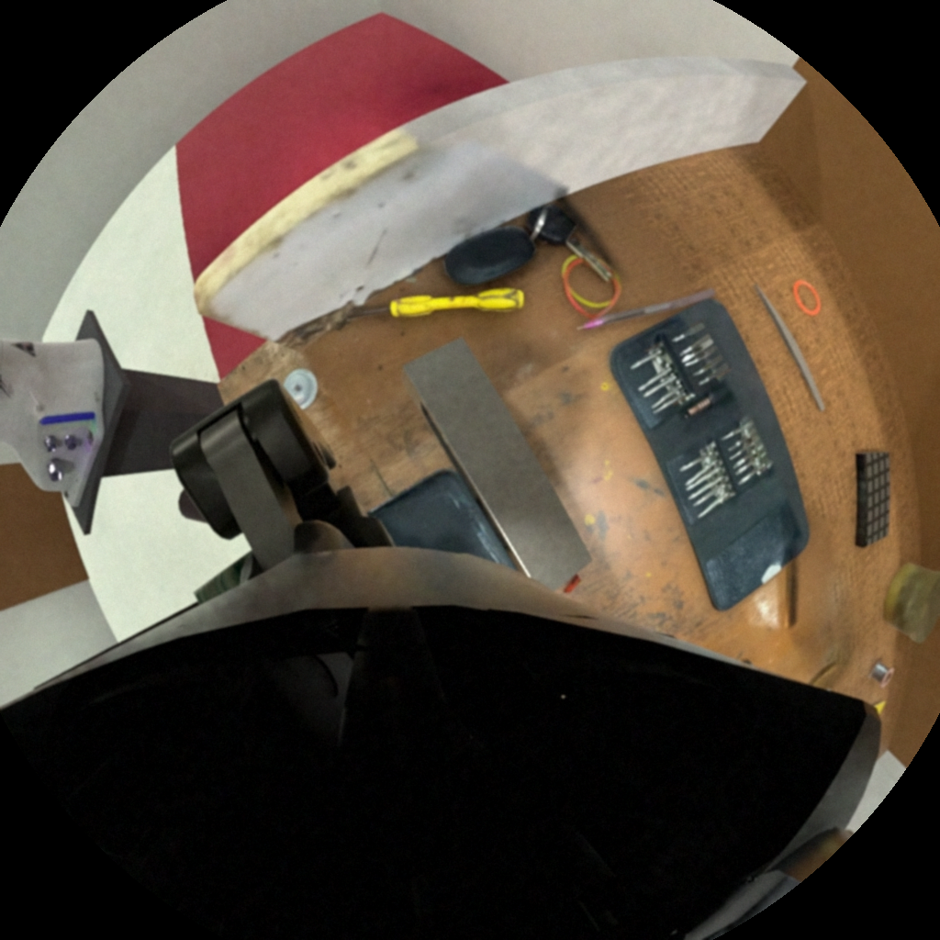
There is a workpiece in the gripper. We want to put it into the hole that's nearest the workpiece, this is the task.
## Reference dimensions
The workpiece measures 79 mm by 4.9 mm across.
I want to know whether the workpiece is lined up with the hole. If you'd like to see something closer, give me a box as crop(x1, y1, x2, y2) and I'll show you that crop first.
crop(290, 330, 660, 700)
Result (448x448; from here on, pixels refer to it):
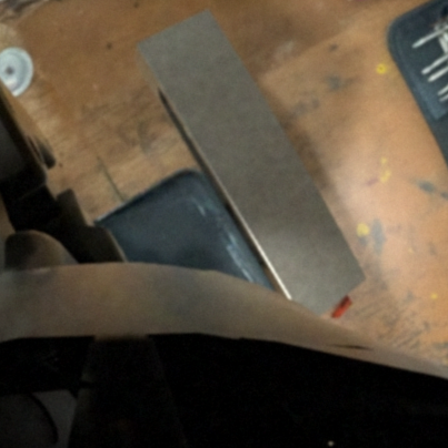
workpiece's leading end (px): (248, 247)
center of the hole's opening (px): (211, 180)
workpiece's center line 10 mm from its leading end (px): (226, 261)
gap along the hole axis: 0.36 cm
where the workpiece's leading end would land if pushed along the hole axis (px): (255, 242)
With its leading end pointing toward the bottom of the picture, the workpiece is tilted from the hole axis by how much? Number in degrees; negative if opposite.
0
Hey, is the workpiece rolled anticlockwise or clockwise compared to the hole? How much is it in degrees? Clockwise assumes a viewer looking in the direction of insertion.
0°
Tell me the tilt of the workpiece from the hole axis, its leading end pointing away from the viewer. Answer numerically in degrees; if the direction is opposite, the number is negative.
0
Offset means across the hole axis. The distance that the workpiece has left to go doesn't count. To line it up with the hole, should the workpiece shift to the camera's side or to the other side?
the other side
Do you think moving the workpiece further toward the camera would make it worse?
Yes
